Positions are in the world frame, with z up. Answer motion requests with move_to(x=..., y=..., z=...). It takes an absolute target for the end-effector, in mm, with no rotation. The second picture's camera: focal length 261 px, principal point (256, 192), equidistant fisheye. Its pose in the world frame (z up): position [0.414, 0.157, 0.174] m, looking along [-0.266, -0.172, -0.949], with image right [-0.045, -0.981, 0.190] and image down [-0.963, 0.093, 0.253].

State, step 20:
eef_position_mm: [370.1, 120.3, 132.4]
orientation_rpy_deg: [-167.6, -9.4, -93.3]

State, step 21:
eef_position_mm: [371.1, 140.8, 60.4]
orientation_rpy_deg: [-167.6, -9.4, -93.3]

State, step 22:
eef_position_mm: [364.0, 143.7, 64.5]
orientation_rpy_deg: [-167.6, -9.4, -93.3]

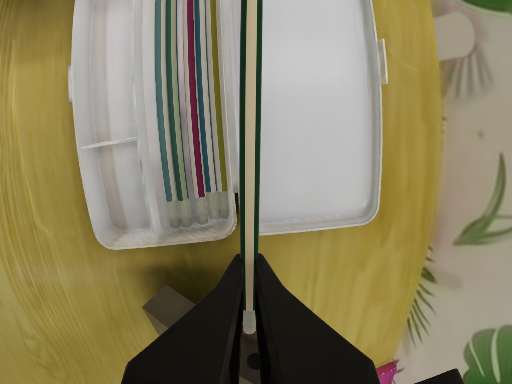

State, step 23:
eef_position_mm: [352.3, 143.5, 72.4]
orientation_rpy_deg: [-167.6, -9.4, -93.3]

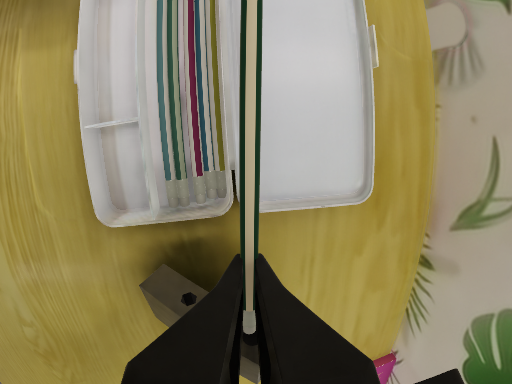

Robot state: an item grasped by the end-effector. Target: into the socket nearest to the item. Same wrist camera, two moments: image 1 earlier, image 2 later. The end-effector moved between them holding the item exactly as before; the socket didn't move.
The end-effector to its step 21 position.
move_to(x=371.1, y=140.8, z=60.4)

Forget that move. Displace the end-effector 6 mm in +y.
move_to(x=352.3, y=149.5, z=72.4)
